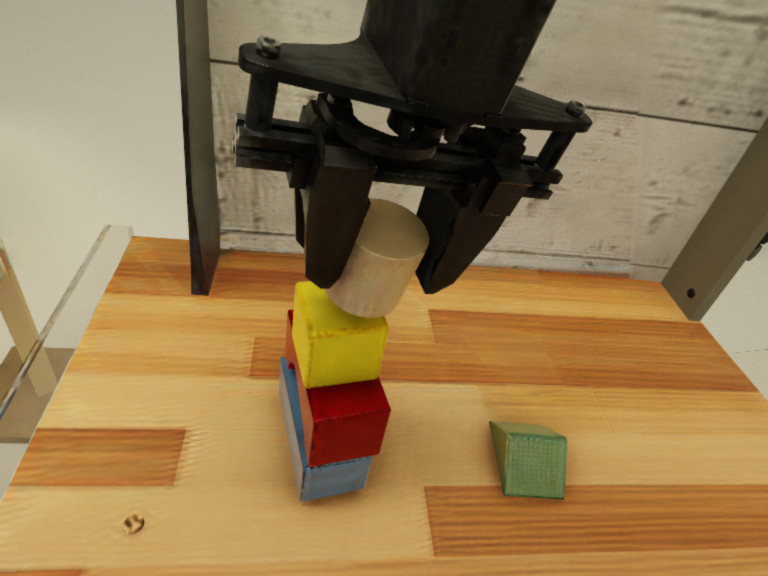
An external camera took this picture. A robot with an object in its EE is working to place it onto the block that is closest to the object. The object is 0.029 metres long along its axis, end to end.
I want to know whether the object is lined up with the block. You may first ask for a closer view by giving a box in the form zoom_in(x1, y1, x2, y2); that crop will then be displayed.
zoom_in(220, 120, 480, 380)
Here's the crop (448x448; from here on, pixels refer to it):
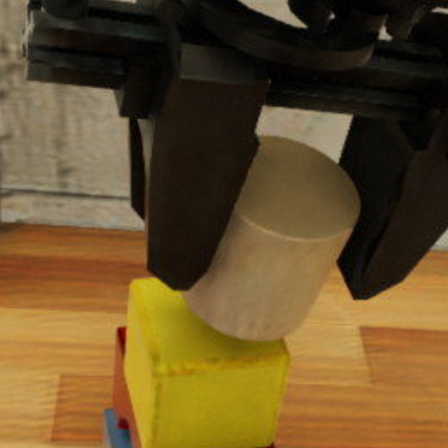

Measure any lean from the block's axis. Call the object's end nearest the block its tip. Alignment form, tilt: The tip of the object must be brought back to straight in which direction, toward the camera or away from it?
The tip must be brought back 5° toward the camera.

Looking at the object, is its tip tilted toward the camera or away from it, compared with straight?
away
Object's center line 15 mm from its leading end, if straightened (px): (253, 230)
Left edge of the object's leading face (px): (176, 269)
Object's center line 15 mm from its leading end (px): (265, 237)

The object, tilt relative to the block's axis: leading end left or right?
Left
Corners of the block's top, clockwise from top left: (128, 276), (253, 266), (293, 355), (155, 371)
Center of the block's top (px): (208, 314)
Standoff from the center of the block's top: 7 mm
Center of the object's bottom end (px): (244, 287)
